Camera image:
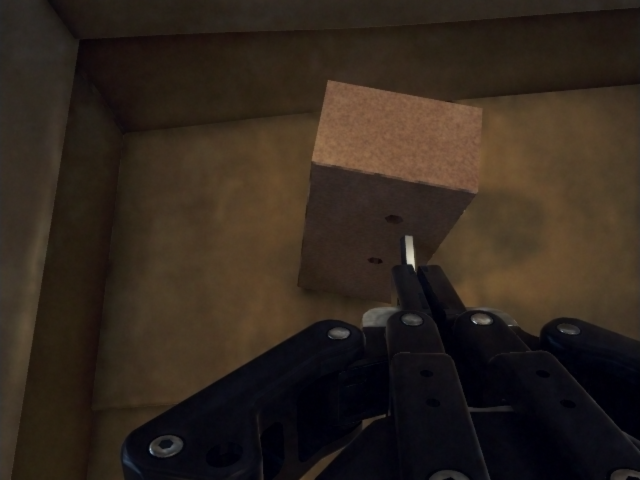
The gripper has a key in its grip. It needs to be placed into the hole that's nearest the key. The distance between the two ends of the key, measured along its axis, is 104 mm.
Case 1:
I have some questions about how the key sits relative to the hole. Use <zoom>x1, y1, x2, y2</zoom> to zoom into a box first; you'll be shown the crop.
<zoom>360, 170, 460, 270</zoom>
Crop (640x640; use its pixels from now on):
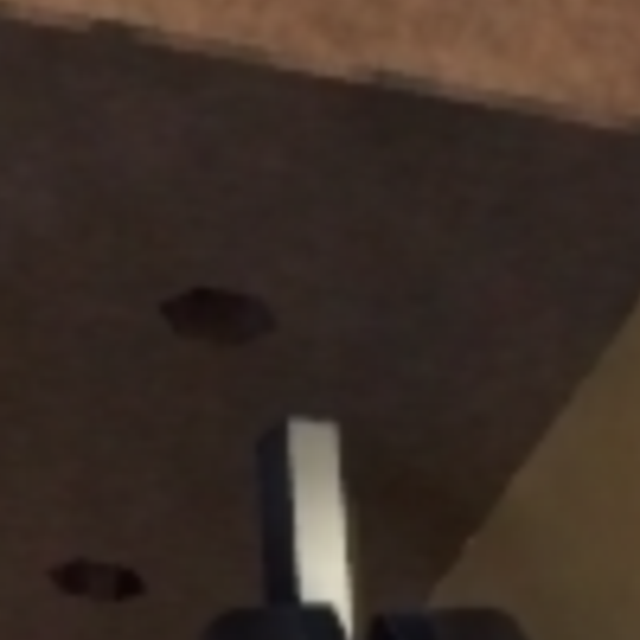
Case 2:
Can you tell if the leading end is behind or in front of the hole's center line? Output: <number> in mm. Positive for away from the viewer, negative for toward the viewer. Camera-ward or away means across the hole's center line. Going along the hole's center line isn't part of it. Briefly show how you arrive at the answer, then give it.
Leading end at (303, 441), hole at (218, 316)
Gap along the axis ≈ 4.4 mm
Pushed straight in, it lands at (310, 372)
Its miss has a component of 45.2 px away from the viewer
Scale that way ≈ 8.05 px/mm
Offset = 45.2 / 8.05 = 5.6 mm
=> +5.6
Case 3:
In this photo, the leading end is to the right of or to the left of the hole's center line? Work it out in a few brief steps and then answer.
Leading end at (303, 441), hole at (218, 316)
Gap along the axis ≈ 4.4 mm
Pushed straight in, it lands at (310, 372)
Its miss has a component of 97.8 px to the right
Scale that way ≈ 17.93 px/mm
Offset = 97.8 / 17.93 = 5.5 mm
=> right
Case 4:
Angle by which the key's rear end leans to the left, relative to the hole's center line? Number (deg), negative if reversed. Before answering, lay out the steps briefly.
Leading end at (303, 441)
10 mm back along its center line: (313, 587)
If it were straight, that would be at (285, 604)
The difference has a component of 25.3 px to the right
At about 18.41 px/mm, that's 25.3 / 18.41 = 1.4 mm
Its rear end leans asin(1.4 / 10) = 8° that way, so its leading end points to the left
=> -8
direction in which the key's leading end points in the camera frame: [0.04, -0.80, 0.60]
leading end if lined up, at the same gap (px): (209, 387)
